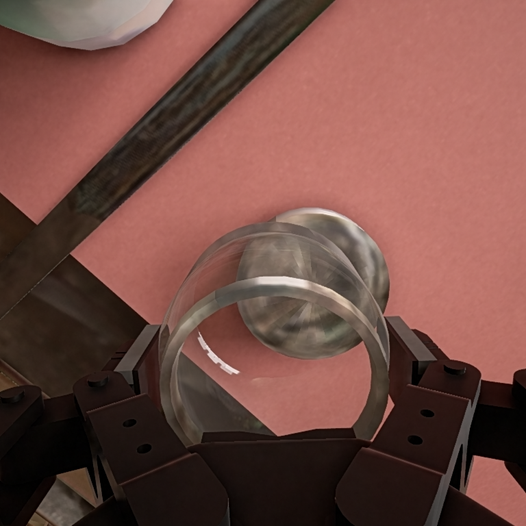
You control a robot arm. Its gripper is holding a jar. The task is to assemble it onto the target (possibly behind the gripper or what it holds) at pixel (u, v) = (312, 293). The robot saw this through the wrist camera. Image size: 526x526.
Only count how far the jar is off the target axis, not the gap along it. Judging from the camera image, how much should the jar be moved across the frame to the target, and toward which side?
18.0 mm toward the right
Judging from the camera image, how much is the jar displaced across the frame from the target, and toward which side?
18.0 mm toward the left
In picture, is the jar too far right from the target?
No
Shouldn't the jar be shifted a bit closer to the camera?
Yes
